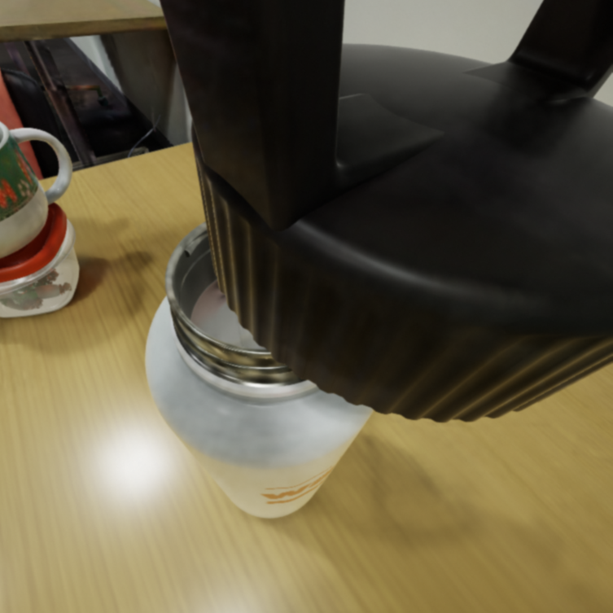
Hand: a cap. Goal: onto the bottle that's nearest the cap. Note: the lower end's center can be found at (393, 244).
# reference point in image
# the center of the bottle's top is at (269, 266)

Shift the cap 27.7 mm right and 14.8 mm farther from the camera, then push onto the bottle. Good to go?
No. That move goes the wrong way. Shift the cap 27.7 mm left and 14.8 mm farther from the camera. Then slide it straight on.
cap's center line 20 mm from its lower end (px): (437, 139)
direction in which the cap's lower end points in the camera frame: [-0.09, 0.62, 0.78]
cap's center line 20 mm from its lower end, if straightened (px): (434, 139)
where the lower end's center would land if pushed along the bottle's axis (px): (362, 322)
